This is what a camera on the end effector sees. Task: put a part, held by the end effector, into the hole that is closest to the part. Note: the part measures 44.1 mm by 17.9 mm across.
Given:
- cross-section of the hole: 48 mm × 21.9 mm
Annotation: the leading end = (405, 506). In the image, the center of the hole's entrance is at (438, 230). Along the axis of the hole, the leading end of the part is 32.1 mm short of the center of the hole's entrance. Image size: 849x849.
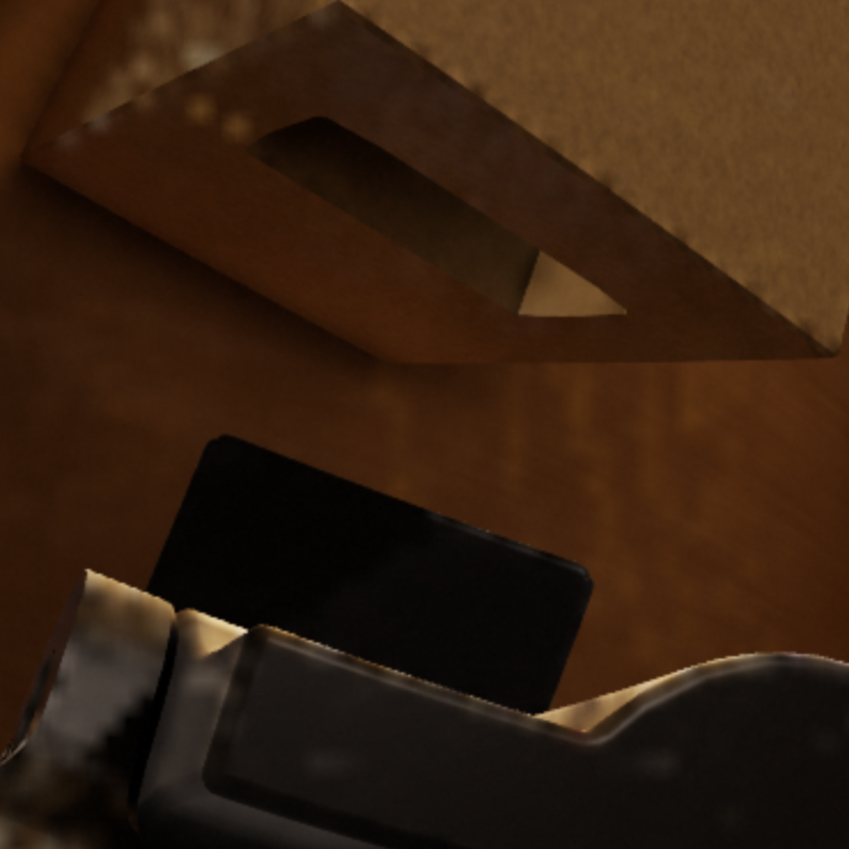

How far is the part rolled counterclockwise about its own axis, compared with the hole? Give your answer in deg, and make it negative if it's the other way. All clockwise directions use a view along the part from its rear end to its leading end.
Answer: 38

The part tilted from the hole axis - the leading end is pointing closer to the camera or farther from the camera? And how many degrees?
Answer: Closer, 3 degrees

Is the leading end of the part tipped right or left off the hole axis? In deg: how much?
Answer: Right, 1 degree

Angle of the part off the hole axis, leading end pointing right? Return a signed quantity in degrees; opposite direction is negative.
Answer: 1

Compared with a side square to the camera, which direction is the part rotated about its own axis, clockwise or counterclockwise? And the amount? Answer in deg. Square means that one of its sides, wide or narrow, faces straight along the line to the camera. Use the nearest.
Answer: Counterclockwise, 3 degrees
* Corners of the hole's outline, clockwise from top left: (232, 144), (327, 112), (636, 313), (522, 319)
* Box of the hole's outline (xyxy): [232, 112, 636, 319]
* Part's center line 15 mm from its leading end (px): (356, 631)
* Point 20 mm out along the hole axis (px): (380, 385)
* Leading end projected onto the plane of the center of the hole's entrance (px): (498, 250)
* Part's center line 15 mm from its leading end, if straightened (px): (358, 632)
